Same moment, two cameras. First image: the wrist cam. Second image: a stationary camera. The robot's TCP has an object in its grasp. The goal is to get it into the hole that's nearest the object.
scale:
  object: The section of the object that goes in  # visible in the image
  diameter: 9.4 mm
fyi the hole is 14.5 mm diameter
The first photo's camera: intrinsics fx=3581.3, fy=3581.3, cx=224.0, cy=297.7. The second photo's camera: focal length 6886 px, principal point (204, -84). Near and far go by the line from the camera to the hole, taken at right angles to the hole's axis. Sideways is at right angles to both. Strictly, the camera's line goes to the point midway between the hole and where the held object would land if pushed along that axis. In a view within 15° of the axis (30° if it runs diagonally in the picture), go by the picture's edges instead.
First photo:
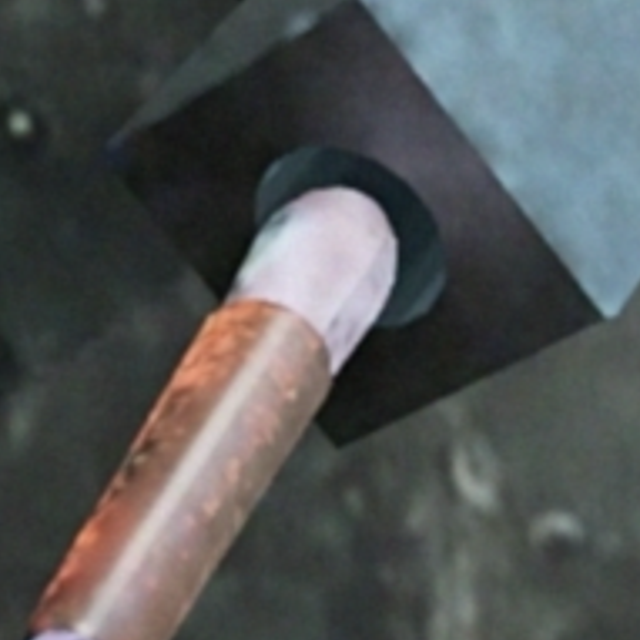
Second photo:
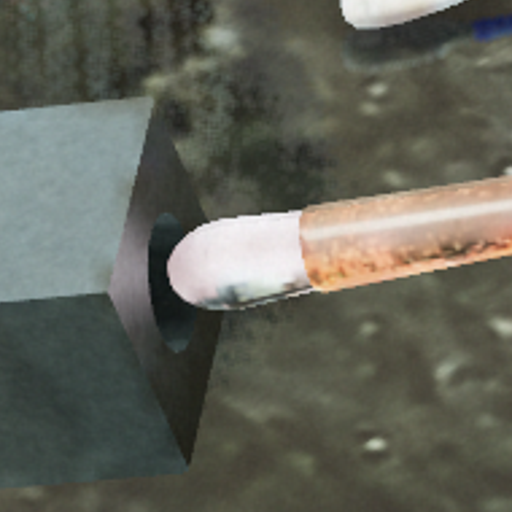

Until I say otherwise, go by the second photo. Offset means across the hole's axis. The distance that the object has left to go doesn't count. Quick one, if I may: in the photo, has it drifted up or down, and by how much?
Up, 0.8 mm
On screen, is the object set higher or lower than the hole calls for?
higher
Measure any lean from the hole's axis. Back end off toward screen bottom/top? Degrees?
Toward screen top, 4°
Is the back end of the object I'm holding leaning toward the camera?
No.
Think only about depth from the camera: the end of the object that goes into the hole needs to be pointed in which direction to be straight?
Away from the camera
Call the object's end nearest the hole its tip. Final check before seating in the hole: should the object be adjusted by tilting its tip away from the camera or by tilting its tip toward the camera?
It should be adjusted by tilting its tip 4° away from the camera.
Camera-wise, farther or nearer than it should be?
Nearer
